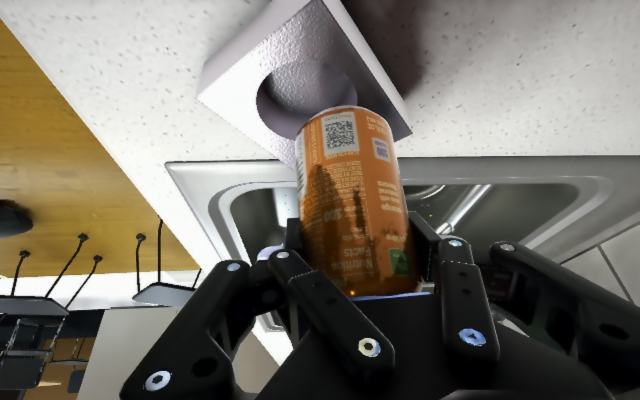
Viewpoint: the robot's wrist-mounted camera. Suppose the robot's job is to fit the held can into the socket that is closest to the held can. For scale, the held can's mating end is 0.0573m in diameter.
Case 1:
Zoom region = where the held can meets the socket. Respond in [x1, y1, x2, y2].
[170, 40, 510, 380]
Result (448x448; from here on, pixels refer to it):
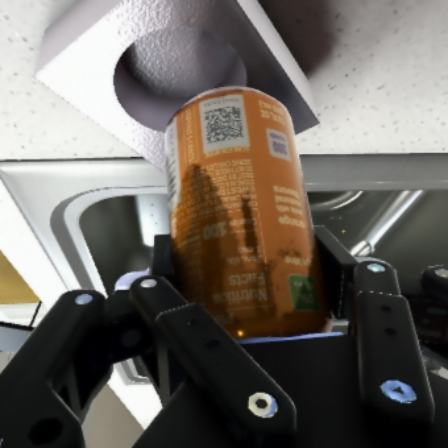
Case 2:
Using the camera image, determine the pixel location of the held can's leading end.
(226, 119)
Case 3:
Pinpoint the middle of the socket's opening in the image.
(180, 87)
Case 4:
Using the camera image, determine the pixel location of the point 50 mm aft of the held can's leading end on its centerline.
(238, 219)
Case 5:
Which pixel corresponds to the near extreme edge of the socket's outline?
(172, 26)
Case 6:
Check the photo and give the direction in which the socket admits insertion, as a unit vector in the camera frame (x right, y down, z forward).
[-0.05, -0.84, 0.54]
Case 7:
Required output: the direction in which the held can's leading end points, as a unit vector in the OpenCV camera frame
[-0.07, -0.91, 0.40]
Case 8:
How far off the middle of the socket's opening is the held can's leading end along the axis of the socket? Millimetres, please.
13 mm
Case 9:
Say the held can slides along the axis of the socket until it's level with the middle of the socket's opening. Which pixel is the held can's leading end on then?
(223, 99)
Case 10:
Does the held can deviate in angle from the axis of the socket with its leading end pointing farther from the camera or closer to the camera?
closer
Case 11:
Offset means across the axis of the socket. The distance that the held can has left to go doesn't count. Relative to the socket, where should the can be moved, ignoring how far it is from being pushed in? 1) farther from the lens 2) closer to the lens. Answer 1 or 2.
2
